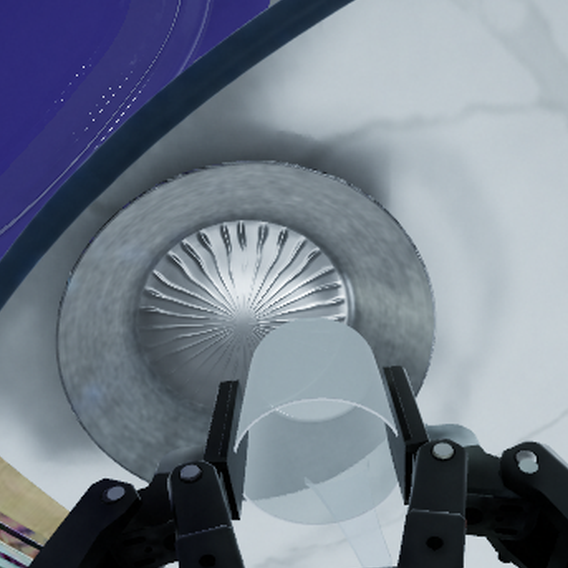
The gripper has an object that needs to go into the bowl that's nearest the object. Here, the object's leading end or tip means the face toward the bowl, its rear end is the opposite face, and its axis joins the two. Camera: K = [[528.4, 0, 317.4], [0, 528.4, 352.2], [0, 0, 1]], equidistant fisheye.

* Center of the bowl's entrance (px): [252, 360]
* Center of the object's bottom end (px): [313, 372]
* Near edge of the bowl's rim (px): [188, 175]
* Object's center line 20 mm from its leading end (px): [315, 406]
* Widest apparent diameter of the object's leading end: 125 px
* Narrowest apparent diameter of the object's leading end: 105 px
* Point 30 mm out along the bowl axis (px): [265, 412]
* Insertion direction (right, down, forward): [-0.22, -0.49, 0.84]
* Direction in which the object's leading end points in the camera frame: [-0.04, -0.51, 0.86]
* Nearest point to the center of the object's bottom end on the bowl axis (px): [254, 366]
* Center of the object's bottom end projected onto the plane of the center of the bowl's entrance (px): [310, 366]

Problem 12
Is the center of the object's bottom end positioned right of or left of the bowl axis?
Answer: Right

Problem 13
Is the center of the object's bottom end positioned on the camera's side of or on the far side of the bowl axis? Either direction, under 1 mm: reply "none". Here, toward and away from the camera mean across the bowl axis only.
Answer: Far side

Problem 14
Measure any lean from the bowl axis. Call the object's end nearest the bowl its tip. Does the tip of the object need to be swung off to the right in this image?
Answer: No.

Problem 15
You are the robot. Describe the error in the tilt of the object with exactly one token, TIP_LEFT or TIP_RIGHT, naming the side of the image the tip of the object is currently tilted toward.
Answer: TIP_RIGHT
